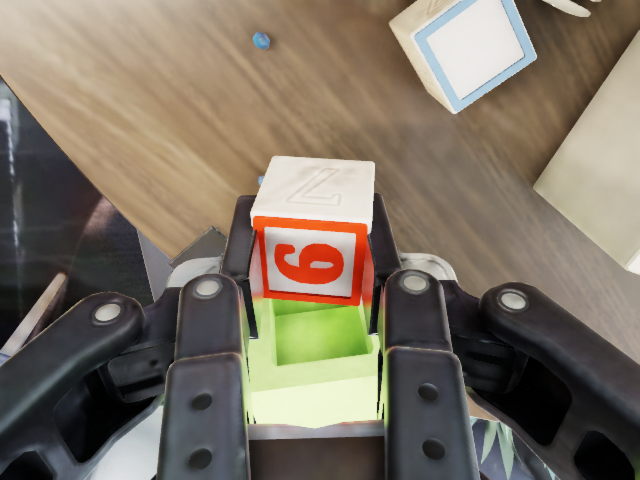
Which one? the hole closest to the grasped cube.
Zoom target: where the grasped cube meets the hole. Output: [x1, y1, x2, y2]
[190, 160, 480, 450]
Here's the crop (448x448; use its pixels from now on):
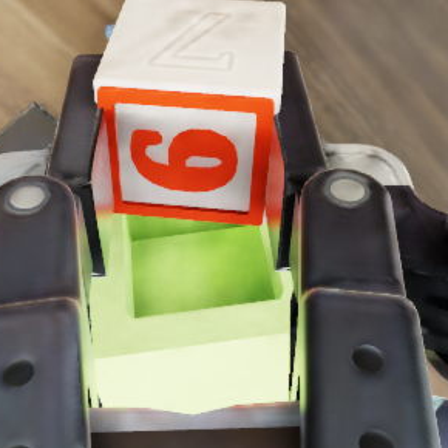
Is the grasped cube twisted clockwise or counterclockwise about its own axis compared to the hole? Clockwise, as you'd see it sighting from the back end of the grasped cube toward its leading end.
clockwise
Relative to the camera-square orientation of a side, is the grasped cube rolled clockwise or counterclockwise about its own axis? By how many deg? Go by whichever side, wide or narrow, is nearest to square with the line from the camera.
clockwise, 7°
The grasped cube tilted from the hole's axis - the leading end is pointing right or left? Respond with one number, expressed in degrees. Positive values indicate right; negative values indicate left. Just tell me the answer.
-4
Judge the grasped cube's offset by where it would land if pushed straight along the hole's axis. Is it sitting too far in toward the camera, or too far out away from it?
Too far out away from it
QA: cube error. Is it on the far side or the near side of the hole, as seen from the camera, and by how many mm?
Far side, 4.8 mm
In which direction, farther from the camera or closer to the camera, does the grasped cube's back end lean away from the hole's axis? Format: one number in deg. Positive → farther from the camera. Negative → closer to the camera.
4
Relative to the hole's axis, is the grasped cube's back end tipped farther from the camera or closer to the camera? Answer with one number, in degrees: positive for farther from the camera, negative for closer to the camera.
4
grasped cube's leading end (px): (194, 167)
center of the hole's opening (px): (197, 245)
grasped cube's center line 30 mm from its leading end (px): (194, 39)
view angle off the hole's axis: 37°
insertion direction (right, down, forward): [0.06, 0.73, 0.68]
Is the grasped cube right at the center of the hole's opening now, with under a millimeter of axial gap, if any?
no
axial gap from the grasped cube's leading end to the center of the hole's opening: 18.7 mm
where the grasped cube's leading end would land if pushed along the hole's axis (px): (200, 226)
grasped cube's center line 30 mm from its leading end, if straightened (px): (182, 46)
